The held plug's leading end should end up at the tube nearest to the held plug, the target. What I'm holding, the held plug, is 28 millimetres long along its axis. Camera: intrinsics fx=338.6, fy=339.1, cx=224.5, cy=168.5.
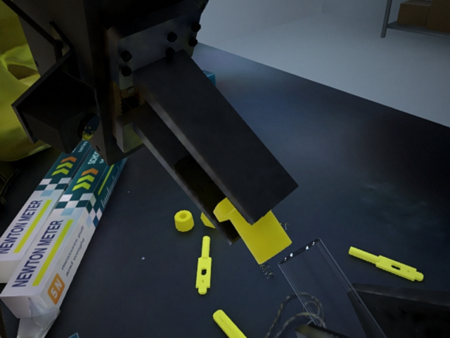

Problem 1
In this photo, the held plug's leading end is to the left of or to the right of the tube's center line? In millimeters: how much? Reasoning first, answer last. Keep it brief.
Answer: Leading end at (275, 253), tube at (298, 250)
Gap along the axis ≈ 3.3 mm
Pushed straight in, it lands at (280, 261)
Its miss has a component of 20.8 px to the left
Scale that way ≈ 2.56 px/mm
Offset = 20.8 / 2.56 = 8.1 mm
=> 8.1 mm left
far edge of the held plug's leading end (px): (276, 253)
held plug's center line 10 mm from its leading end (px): (261, 232)
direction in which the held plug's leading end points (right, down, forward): [0.54, 0.80, -0.26]
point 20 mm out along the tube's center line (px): (269, 206)
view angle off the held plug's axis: 89°
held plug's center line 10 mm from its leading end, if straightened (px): (262, 232)
